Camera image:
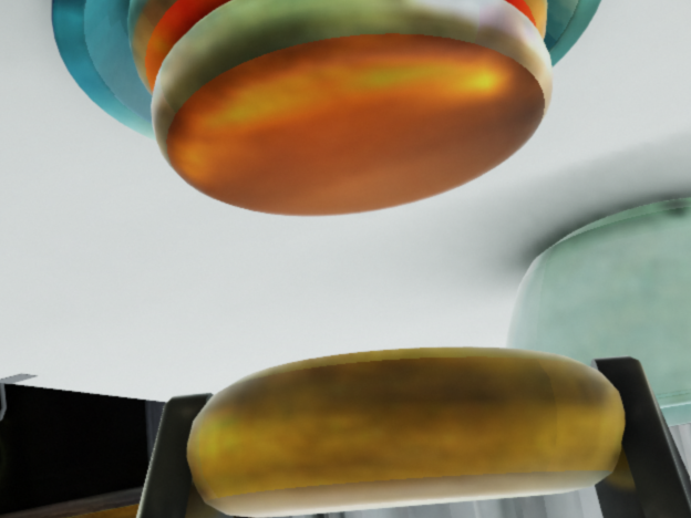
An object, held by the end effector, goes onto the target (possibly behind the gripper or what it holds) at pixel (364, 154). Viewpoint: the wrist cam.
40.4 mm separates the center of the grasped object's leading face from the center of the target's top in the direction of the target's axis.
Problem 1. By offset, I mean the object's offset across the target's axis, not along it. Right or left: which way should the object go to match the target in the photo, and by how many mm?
Left, 1 mm
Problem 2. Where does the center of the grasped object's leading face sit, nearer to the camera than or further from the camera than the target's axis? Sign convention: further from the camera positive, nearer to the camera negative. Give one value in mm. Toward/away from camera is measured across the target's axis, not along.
-2
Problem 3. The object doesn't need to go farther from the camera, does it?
Yes, it does.
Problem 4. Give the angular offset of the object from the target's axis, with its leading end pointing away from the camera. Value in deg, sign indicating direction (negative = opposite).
1
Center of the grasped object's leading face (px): (405, 378)
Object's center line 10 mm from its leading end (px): (409, 442)
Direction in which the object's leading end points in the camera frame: [-0.08, -0.95, 0.30]
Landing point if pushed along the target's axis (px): (368, 149)
